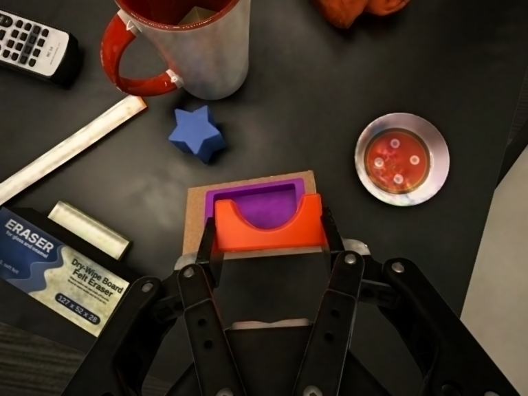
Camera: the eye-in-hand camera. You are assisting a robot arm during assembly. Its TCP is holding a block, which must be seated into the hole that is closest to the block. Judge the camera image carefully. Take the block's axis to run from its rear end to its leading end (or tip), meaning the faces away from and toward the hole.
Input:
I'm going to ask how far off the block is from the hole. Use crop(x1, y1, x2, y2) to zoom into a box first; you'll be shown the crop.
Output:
crop(150, 90, 420, 360)
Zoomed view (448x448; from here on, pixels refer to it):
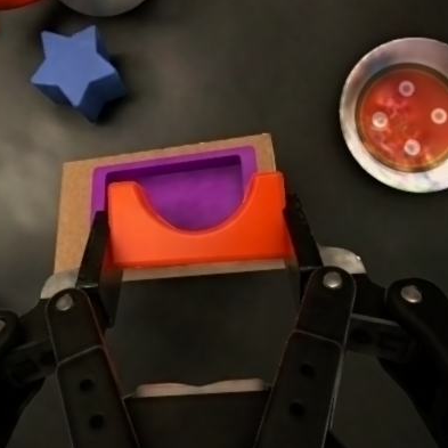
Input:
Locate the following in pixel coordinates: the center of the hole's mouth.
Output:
[171, 198]
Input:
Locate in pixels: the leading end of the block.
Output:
[200, 223]
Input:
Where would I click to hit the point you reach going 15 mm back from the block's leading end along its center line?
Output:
[198, 221]
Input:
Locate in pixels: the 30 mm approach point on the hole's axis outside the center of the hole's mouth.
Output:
[149, 173]
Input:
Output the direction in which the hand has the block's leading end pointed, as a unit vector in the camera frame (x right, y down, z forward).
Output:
[0.06, 0.15, 0.99]
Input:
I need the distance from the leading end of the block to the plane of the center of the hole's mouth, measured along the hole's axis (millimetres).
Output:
15
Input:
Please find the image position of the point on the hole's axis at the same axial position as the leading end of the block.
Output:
[161, 187]
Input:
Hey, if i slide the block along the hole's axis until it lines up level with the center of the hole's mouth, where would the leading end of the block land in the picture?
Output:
[207, 233]
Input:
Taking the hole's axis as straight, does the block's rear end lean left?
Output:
no
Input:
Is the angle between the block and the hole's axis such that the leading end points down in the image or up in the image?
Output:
up
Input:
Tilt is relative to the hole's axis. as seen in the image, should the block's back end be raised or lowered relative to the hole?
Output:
it should be raised.
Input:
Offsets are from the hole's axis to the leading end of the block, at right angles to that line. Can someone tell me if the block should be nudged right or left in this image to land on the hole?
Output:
It should be nudged left.
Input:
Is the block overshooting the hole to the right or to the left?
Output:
right
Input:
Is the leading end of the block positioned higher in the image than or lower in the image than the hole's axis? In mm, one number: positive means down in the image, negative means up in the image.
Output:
17
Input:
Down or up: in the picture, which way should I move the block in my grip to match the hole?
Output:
up
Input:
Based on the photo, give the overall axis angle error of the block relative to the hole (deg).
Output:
17
